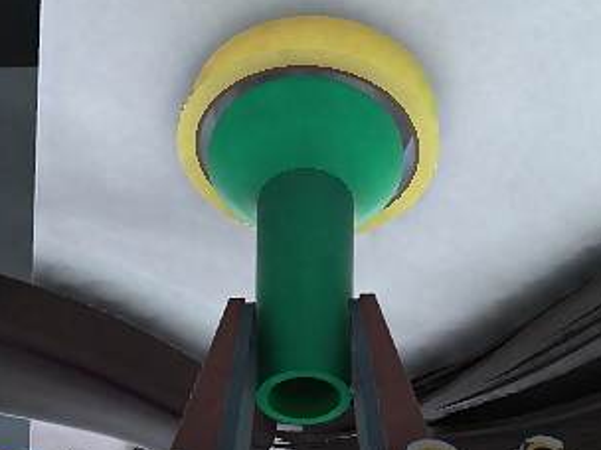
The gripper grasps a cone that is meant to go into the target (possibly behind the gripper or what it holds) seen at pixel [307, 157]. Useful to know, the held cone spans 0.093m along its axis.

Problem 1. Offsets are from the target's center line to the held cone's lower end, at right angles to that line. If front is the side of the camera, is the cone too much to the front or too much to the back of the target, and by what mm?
Too much to the front, 4.5 mm.

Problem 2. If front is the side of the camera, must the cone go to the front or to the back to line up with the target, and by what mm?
To the back, 4.5 mm.

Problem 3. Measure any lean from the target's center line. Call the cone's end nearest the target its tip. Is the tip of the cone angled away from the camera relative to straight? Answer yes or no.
yes

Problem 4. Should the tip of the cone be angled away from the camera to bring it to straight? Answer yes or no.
no
